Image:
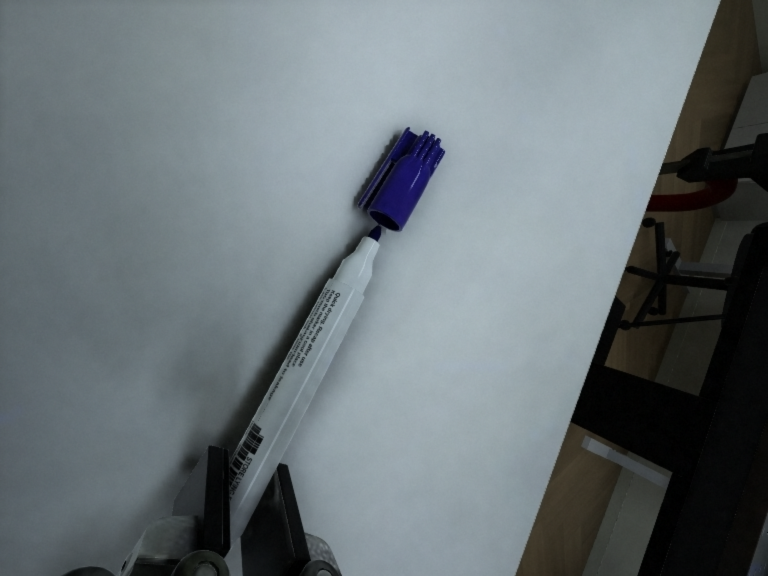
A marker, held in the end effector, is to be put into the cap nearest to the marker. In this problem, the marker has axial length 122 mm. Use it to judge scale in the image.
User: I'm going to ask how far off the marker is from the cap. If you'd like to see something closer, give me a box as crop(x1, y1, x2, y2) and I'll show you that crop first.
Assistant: crop(330, 190, 430, 290)
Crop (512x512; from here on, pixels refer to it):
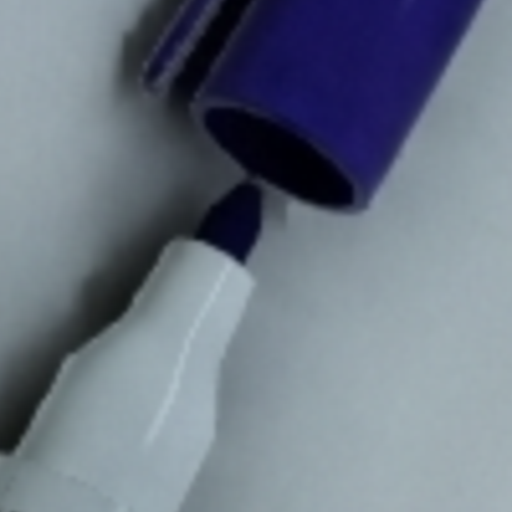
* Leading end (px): (255, 183)
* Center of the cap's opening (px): (279, 158)
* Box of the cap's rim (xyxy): [204, 106, 354, 207]
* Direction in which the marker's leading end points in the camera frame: [0.44, -0.87, 0.22]
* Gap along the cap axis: 2.0 mm
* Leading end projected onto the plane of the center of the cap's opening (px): (267, 161)
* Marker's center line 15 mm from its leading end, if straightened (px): (159, 347)
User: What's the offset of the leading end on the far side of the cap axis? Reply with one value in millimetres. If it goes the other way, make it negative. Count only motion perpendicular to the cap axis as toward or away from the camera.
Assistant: 2.2
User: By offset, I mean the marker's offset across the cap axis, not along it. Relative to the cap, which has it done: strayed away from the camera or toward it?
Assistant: away
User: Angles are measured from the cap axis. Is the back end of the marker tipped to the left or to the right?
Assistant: right
